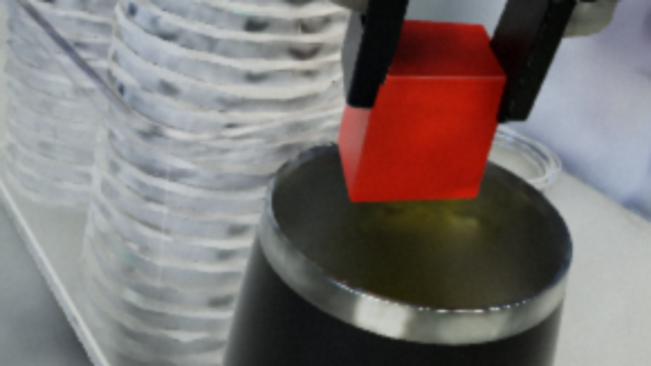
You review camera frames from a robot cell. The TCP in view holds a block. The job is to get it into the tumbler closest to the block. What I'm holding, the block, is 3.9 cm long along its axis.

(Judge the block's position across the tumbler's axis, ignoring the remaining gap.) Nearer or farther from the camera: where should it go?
nearer

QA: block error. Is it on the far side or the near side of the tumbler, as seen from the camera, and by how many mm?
Far side, 9.8 mm

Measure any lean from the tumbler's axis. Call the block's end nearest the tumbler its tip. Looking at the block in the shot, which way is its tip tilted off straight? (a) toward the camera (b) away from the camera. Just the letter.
b

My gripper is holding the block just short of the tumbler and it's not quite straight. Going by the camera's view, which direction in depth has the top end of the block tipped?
Toward the camera

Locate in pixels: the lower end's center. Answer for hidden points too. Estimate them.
(404, 169)

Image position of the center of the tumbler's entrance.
(420, 209)

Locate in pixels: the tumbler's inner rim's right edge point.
(565, 242)

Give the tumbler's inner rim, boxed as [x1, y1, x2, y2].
[271, 138, 565, 311]

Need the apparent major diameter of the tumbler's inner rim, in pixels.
299 px

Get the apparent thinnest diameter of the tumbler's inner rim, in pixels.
162 px

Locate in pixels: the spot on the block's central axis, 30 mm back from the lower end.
(427, 68)

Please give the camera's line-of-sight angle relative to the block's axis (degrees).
59°

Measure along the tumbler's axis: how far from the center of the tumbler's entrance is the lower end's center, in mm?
4.7 mm

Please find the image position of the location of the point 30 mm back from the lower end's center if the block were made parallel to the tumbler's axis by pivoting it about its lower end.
(425, 66)

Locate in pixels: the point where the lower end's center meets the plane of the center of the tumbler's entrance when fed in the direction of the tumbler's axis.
(400, 185)

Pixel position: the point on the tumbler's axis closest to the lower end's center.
(424, 193)
